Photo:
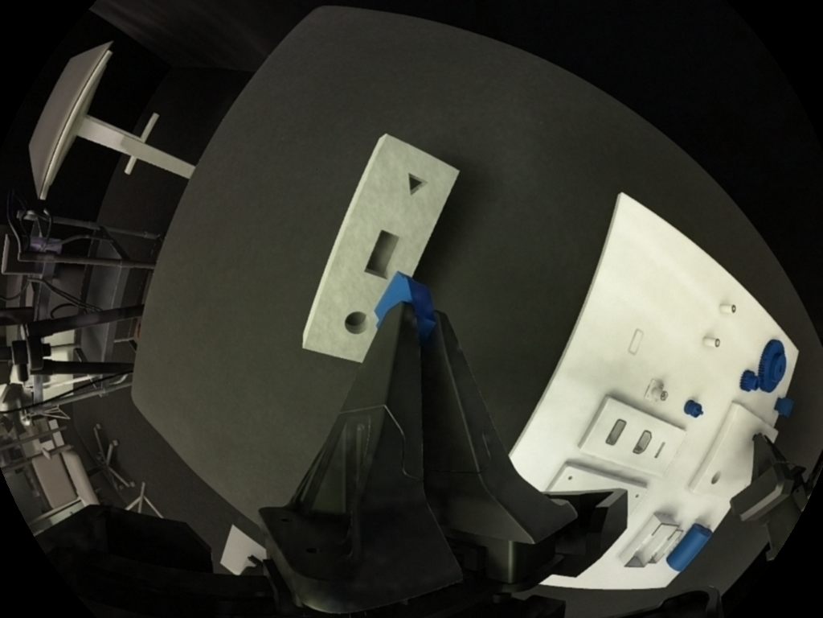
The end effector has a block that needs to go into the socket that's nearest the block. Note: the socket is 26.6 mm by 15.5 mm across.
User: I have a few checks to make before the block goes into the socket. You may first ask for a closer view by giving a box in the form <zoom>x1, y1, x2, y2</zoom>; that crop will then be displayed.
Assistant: <zoom>300, 190, 450, 340</zoom>
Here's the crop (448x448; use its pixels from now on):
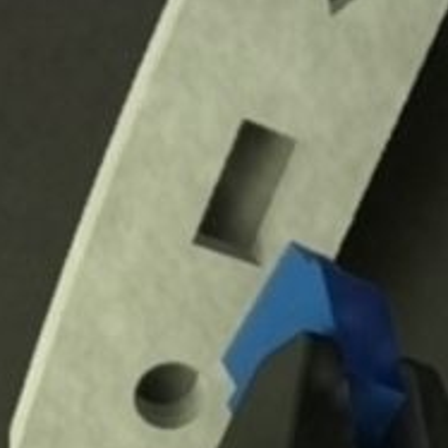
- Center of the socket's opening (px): (253, 194)
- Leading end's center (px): (275, 310)
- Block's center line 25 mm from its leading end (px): (352, 417)
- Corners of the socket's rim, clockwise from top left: (243, 118), (314, 146), (262, 267), (191, 243)
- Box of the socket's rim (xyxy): [191, 118, 314, 267]
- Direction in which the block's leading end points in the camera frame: [-0.37, -0.49, 0.79]
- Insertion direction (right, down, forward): [-0.29, -0.39, 0.88]
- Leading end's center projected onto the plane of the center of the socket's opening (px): (197, 193)

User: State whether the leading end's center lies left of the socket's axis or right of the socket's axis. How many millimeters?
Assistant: Left, 11.0 mm

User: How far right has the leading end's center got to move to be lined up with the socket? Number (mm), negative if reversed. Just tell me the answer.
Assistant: 11.0

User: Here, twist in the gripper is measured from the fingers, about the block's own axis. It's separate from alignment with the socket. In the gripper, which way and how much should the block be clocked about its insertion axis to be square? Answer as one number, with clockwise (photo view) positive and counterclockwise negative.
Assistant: -5°

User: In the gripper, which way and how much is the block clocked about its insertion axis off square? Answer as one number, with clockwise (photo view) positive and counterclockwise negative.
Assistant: 5°

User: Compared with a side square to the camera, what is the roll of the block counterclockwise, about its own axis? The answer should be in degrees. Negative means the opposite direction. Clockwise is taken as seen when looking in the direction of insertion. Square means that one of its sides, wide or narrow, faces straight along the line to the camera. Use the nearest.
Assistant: 28

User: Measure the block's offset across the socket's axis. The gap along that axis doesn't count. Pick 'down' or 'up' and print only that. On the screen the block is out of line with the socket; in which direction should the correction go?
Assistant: down

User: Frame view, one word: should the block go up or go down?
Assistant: down

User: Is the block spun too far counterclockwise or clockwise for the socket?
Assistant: Clockwise

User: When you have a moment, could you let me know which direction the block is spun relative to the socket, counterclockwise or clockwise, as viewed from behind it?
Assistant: Clockwise

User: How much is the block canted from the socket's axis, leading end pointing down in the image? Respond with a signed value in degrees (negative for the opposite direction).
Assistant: -7

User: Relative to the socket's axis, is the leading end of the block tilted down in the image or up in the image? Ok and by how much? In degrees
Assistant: Up, 7°
